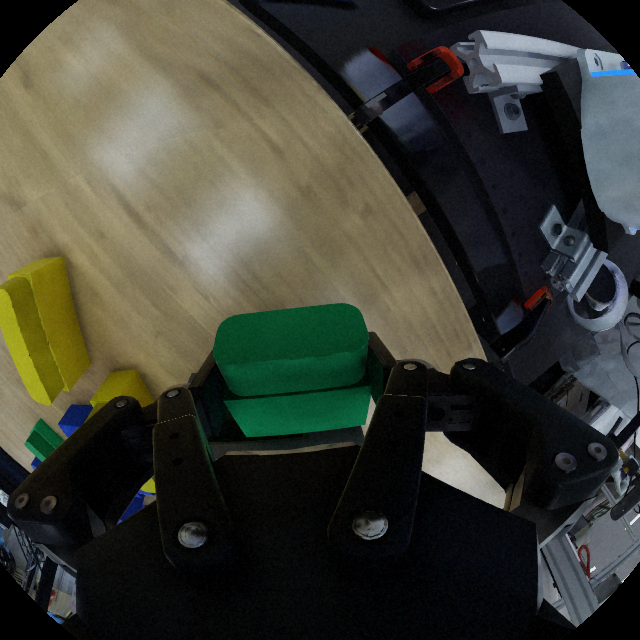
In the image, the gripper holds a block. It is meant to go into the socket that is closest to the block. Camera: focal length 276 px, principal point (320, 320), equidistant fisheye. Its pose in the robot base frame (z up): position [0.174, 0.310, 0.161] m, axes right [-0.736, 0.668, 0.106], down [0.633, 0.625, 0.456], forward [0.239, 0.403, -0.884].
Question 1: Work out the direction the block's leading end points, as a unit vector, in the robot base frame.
[0.59, 0.77, -0.26]

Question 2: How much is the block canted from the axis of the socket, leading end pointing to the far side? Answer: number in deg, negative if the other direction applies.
14.3

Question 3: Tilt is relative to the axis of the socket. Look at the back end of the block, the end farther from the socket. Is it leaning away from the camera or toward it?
Toward it

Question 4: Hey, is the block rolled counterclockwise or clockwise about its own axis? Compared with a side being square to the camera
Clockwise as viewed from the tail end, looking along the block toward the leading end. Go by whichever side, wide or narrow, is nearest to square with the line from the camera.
Clockwise

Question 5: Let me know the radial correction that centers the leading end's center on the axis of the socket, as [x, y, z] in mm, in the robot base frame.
[26.3, -21.1, -2.3]

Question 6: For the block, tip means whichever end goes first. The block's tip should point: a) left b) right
a

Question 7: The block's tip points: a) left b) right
b

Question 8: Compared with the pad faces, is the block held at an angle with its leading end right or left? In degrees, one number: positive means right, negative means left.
0.0

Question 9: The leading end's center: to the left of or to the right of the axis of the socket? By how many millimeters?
32.6 mm right

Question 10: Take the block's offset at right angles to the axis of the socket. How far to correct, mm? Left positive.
32.6 mm

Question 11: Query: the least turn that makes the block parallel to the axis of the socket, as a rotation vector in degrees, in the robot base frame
[12, -9, -1]
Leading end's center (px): (303, 407)
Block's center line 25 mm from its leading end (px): (297, 381)
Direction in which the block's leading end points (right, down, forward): [0.05, 0.74, 0.67]
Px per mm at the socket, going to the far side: 1.2
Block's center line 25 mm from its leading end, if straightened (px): (298, 371)
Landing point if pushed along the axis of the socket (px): (304, 418)
